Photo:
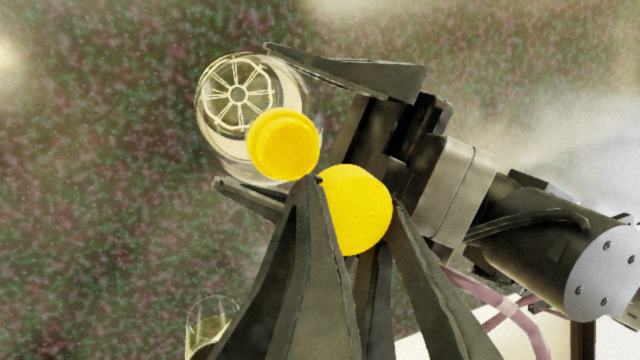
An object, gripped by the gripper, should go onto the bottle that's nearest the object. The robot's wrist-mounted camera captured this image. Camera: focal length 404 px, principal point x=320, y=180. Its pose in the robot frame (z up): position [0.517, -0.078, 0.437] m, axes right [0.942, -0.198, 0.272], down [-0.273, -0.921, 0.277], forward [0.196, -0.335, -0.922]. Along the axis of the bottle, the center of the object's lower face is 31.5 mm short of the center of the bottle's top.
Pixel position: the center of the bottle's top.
x=290, y=152
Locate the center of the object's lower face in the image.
x=340, y=203
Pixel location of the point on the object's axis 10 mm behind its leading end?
x=351, y=214
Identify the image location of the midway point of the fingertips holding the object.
x=347, y=197
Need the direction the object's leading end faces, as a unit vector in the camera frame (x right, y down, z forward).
[-0.35, -0.34, 0.88]
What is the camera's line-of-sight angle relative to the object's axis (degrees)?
33.2°
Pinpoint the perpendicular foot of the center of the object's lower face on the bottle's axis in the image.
x=310, y=172
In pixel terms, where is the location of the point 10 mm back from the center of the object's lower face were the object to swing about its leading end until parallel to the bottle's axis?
x=349, y=213
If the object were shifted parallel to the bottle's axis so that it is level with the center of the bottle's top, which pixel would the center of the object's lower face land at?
x=316, y=178
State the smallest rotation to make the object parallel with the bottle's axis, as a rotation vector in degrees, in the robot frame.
[-5, -4, 0]
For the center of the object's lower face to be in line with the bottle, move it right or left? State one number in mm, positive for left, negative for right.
11
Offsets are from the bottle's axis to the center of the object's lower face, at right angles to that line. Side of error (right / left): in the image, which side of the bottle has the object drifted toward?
Right
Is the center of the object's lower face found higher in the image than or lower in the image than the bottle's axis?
lower
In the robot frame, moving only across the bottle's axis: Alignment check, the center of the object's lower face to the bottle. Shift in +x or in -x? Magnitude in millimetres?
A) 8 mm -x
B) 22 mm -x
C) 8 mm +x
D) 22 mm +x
A
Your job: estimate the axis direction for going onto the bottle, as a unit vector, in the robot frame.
[0.00, 0.00, -1.00]
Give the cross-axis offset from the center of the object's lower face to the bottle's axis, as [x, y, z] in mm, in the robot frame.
[-8.1, 14.1, 0.0]
